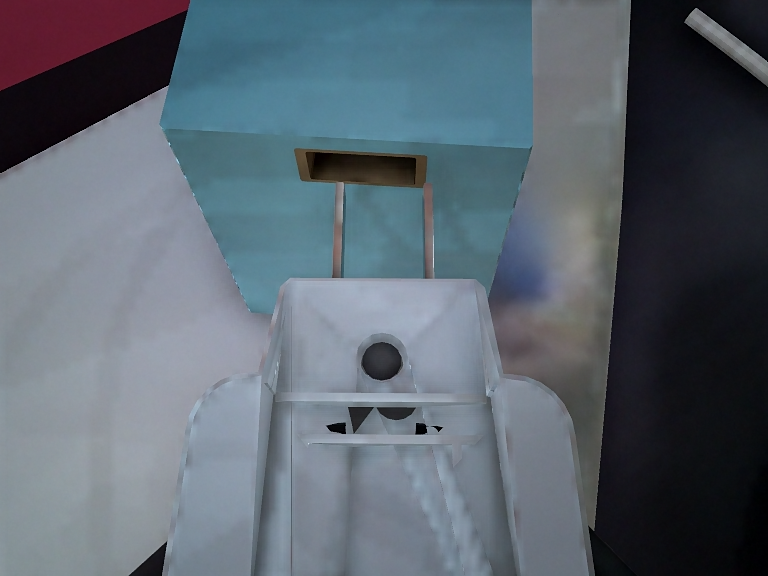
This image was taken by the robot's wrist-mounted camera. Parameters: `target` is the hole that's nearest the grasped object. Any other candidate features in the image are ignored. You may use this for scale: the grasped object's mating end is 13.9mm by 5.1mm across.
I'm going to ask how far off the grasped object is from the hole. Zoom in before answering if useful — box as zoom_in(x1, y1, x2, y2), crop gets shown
zoom_in(90, 60, 560, 530)
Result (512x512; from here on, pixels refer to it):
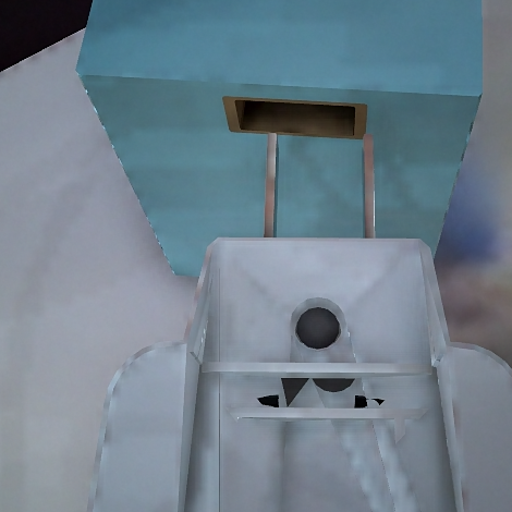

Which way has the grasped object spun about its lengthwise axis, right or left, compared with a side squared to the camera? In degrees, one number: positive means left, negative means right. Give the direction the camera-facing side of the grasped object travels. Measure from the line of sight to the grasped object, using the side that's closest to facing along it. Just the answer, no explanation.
1

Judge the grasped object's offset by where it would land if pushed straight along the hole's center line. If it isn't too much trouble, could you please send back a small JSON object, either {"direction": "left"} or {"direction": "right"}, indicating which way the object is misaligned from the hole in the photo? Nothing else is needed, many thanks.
{"direction": "right"}

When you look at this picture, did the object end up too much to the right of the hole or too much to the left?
right

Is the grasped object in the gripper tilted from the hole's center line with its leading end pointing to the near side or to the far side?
near side

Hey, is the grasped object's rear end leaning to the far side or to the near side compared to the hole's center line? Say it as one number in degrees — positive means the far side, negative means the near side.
3

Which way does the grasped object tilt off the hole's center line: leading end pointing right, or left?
left

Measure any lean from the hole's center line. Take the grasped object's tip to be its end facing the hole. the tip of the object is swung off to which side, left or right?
left

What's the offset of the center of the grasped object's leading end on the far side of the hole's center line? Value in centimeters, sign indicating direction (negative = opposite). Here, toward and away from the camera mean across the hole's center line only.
-0.1

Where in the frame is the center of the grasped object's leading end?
[320, 141]

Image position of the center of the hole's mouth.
[295, 118]

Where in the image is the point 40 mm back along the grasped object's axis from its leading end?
[317, 447]

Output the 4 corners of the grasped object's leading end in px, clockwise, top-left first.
[267, 132], [373, 132], [371, 151], [269, 150]

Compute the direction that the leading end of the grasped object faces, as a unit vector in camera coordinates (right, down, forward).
[0.01, -0.93, 0.36]

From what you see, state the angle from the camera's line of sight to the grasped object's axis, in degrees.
61°

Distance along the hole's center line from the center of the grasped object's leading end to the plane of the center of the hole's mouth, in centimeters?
0.4 cm

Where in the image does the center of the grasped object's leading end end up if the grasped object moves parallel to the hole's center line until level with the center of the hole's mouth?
[322, 119]
